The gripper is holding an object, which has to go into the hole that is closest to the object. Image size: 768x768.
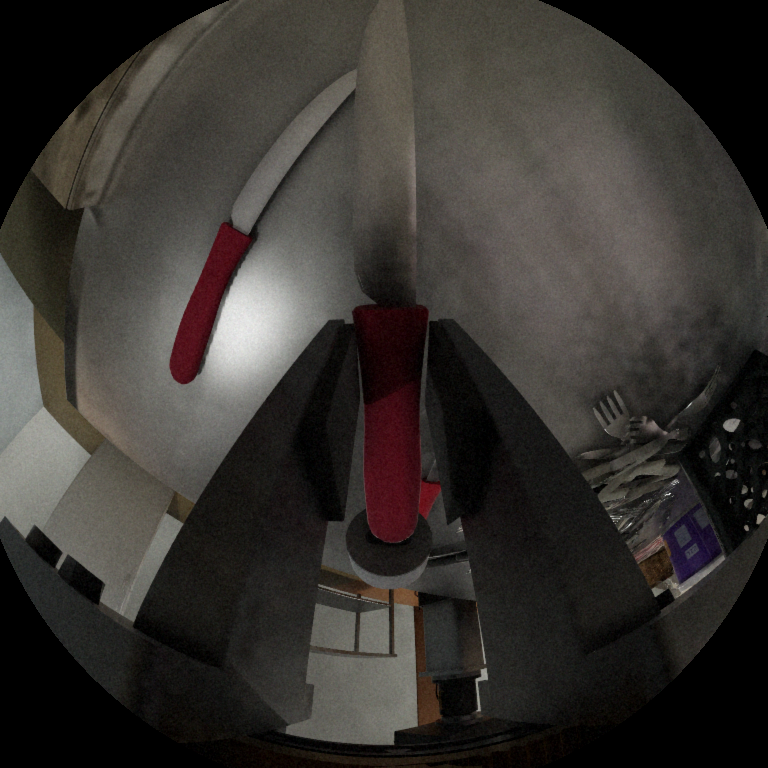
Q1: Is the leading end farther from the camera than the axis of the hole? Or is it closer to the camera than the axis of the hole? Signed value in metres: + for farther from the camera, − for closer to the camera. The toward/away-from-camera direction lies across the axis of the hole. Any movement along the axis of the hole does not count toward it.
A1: -0.003
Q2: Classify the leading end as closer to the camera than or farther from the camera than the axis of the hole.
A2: closer
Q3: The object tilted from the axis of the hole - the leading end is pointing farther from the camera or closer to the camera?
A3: closer
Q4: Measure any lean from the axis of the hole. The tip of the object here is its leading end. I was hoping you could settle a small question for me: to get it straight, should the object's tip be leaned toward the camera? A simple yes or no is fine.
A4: No
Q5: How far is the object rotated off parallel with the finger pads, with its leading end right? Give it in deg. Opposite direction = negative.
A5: 0.4
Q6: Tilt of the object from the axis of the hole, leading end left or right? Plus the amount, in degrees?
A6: 0.4° right
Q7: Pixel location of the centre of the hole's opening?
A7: (389, 537)
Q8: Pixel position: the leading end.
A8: (392, 538)
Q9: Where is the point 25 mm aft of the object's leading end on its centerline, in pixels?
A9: (392, 507)
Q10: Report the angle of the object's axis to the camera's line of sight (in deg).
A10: 29.2
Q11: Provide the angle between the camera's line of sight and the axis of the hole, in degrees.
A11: 26.3
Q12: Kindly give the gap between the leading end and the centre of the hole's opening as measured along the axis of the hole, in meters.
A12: 0.004
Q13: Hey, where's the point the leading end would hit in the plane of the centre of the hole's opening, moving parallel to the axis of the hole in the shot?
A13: (392, 542)
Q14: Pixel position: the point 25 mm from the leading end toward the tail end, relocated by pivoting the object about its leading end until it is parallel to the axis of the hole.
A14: (393, 510)
